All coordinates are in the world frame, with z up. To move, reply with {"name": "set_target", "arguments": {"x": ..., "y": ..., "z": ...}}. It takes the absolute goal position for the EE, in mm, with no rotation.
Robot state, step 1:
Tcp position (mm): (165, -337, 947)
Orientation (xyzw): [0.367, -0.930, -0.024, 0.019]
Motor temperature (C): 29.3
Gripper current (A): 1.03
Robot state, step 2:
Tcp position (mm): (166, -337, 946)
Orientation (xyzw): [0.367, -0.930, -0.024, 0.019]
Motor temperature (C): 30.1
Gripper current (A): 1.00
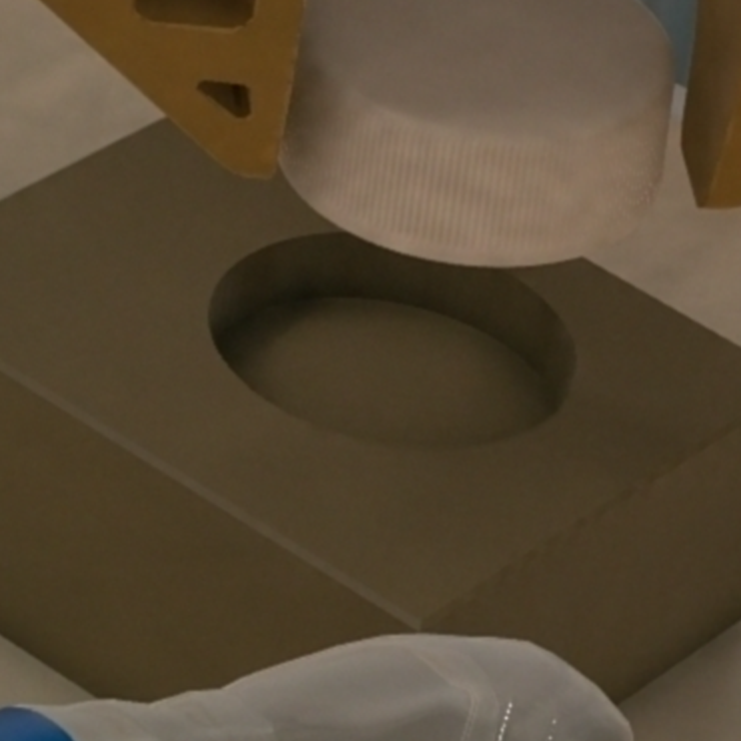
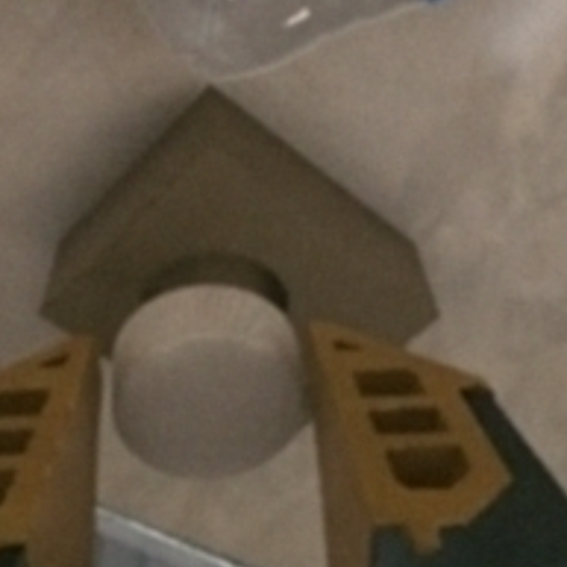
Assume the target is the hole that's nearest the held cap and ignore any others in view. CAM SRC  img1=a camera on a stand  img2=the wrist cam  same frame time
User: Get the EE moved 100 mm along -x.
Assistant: {"name": "set_target", "arguments": {"x": 66, "y": -337, "z": 946}}
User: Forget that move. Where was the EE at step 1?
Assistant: (165, -337, 947)
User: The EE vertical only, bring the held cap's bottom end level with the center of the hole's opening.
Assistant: {"name": "set_target", "arguments": {"x": 166, "y": -337, "z": 915}}
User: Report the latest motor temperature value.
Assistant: 30.1 C
